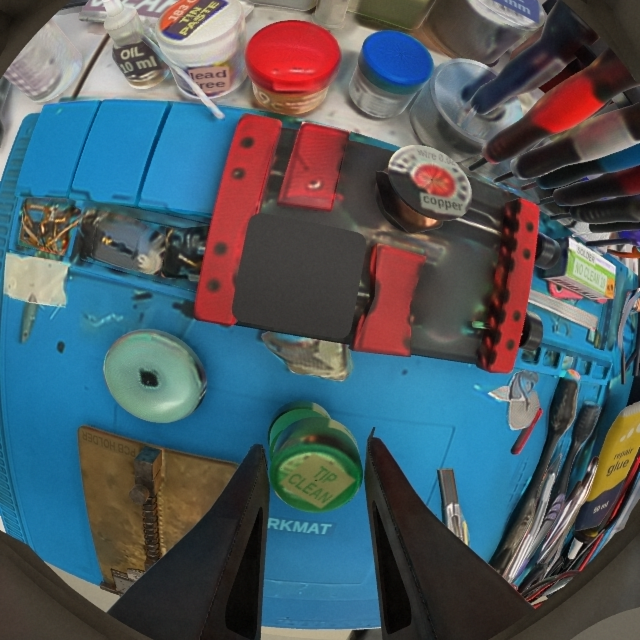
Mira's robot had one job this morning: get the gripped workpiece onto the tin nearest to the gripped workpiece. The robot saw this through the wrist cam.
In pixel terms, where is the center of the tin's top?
[304, 454]
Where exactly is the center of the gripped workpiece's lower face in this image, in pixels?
[316, 454]
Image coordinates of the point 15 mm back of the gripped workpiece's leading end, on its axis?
[316, 477]
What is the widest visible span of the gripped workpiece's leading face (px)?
83 px
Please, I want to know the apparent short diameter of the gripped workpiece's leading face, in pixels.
71 px
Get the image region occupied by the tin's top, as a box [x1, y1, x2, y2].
[269, 422, 339, 482]
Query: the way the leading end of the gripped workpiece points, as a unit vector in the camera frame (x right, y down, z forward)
[0.00, -0.10, 1.00]
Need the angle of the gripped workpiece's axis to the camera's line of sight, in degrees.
29°
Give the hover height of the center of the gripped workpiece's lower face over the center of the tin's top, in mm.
4.9 mm
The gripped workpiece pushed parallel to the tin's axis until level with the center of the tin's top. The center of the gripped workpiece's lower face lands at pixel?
[314, 448]
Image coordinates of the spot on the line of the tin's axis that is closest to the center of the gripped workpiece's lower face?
[305, 460]
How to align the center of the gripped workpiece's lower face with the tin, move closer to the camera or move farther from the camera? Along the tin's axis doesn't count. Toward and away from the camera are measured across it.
farther
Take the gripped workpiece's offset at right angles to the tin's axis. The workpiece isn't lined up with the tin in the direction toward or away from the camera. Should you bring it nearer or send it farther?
Farther
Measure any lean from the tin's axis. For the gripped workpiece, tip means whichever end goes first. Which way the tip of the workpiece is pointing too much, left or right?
It points too much to the right.
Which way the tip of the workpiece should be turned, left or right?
It should be turned to the left.
